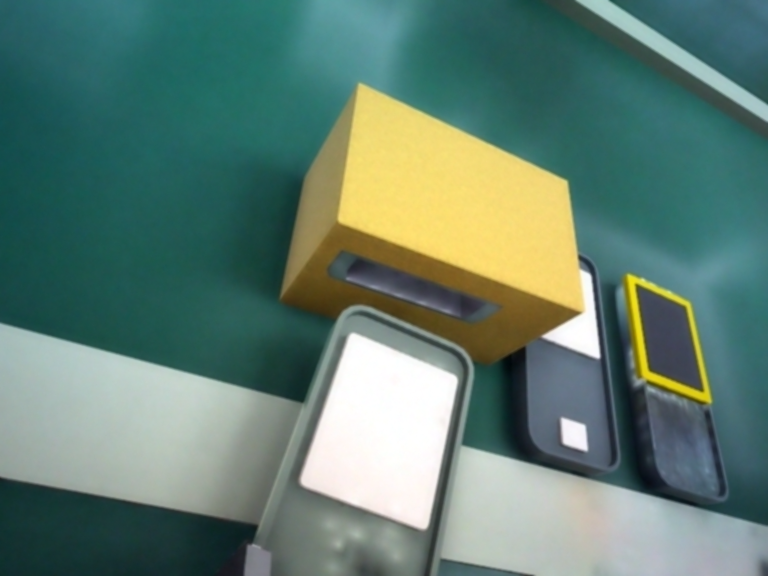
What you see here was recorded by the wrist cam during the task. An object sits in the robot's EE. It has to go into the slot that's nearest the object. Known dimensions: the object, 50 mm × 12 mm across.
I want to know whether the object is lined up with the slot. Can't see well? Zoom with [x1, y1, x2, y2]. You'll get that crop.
[110, 136, 550, 576]
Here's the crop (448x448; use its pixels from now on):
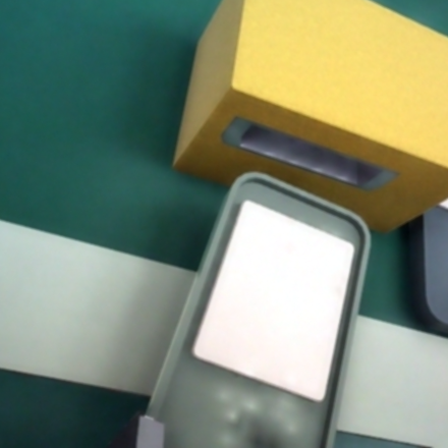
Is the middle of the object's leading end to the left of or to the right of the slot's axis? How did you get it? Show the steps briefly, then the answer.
Leading end at [302, 199], slot at [310, 157]
Gap along the axis ≈ 14.7 mm
Pushed straight in, it lands at [304, 162]
Its miss has a component of 5.6 px to the left
Scale that way ≈ 2.85 px/mm
Offset = 5.6 / 2.85 = 2.0 mm
=> Left
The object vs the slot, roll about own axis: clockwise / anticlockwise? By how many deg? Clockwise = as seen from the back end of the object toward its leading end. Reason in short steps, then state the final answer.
Across its leading end, its midline runs from [247, 175] to [356, 222]
Matched to the slot, that would run from [249, 173] to [352, 224]
So it's rolled about 6° anticlockwise
=> Anticlockwise, 6 degrees
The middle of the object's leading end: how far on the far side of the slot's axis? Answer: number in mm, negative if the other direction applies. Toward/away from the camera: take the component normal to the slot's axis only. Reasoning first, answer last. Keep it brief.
Leading end at [302, 199], slot at [310, 157]
Gap along the axis ≈ 14.7 mm
Pushed straight in, it lands at [304, 162]
Its miss has a component of 5.2 px further from the camera
Scale that way ≈ 1.49 px/mm
Offset = 5.2 / 1.49 = 3.5 mm
=> +3.5
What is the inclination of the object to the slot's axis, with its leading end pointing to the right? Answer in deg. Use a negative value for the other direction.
+10
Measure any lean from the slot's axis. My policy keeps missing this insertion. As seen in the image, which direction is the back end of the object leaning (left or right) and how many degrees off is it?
Left, 10 degrees
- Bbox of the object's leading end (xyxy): [242, 168, 363, 228]
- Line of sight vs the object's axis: 61 degrees
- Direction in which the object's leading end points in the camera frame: [0.25, -0.80, 0.54]
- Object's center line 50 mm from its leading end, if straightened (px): [293, 350]
